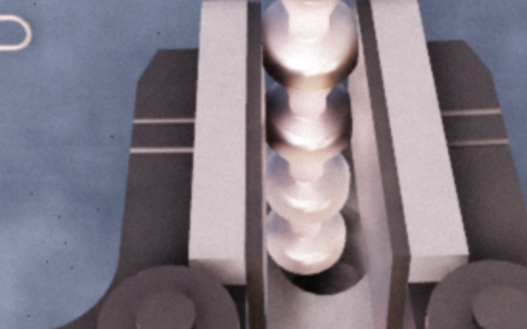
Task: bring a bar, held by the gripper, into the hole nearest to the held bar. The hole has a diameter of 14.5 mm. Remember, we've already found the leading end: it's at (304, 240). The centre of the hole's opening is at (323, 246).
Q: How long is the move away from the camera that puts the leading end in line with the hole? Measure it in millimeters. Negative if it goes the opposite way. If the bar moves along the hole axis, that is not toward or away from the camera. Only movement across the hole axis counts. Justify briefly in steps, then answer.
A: Leading end at (304, 240), hole at (323, 246)
Gap along the axis ≈ 2.3 mm
Pushed straight in, it lands at (305, 244)
Its miss has a component of 3.2 px farther from the camera
Scale that way ≈ 6.61 px/mm
Offset = 3.2 / 6.61 = 0.5 mm
Answer: -0.5
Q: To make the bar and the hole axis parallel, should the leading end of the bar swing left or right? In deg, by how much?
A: 4° right
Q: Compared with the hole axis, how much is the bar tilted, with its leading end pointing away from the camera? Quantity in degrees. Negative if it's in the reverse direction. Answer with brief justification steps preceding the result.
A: If it were straight, the bar would be seen about 18° from end-on
It's seen about 26° from end-on
Its back end leans 26 - 18 = 8° farther from the camera, so its leading end points closer to the camera
Answer: -8
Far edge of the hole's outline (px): (318, 199)
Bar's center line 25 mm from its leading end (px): (306, 153)
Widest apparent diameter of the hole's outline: 99 px
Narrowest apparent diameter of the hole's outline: 95 px
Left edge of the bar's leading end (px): (265, 242)
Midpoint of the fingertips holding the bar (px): (309, 97)
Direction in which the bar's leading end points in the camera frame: [0.08, 0.59, 0.80]
